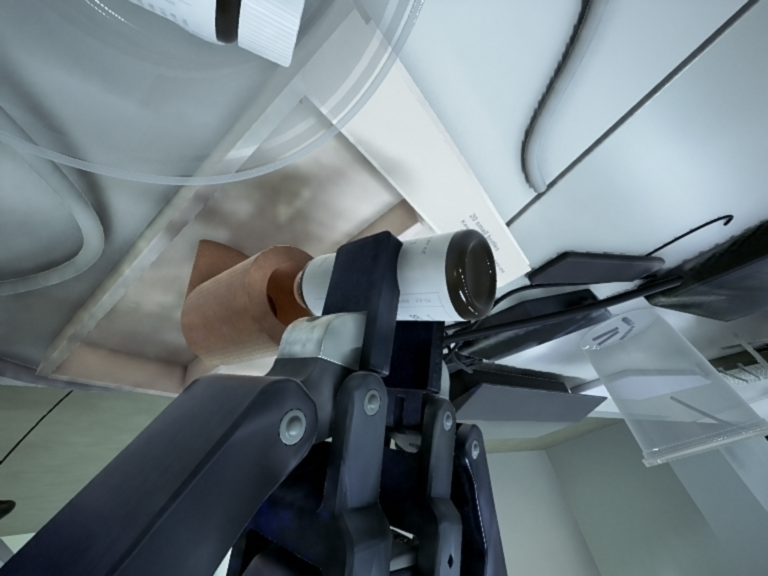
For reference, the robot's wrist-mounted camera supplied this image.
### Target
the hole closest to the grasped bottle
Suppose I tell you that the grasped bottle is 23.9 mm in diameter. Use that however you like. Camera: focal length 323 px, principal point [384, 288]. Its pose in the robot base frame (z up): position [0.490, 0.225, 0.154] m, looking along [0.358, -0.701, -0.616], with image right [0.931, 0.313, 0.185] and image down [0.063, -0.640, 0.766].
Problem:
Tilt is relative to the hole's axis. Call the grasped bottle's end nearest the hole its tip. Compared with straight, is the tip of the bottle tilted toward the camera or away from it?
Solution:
The tip is tilted 7° away from the camera.
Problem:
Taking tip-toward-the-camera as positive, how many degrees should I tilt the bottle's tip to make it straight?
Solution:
7 degrees
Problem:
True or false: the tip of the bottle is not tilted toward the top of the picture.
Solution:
False
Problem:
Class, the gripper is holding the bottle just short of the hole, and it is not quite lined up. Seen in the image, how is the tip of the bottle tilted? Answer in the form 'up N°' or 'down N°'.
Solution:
up 9°
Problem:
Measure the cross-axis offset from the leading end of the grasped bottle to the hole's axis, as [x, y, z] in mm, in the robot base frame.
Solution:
[2.8, -1.3, -1.3]
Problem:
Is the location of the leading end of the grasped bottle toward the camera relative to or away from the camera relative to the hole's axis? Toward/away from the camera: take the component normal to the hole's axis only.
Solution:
Toward
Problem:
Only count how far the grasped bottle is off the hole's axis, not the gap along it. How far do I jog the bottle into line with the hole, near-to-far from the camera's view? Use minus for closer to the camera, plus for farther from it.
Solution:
+3.3 mm
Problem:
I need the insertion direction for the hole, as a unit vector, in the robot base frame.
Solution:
[-0.51, -0.80, -0.31]
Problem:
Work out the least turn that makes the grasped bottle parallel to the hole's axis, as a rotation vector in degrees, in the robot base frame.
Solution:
[-10, 6, 1]
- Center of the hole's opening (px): [297, 296]
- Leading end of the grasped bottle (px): [311, 288]
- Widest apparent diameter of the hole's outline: 69 px
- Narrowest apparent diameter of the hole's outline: 54 px
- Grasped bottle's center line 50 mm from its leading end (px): [416, 279]
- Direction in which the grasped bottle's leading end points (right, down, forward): [-0.77, 0.05, 0.64]
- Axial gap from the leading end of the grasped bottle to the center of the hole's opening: 13.1 mm
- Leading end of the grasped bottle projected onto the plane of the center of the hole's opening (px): [290, 296]
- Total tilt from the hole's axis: 12°
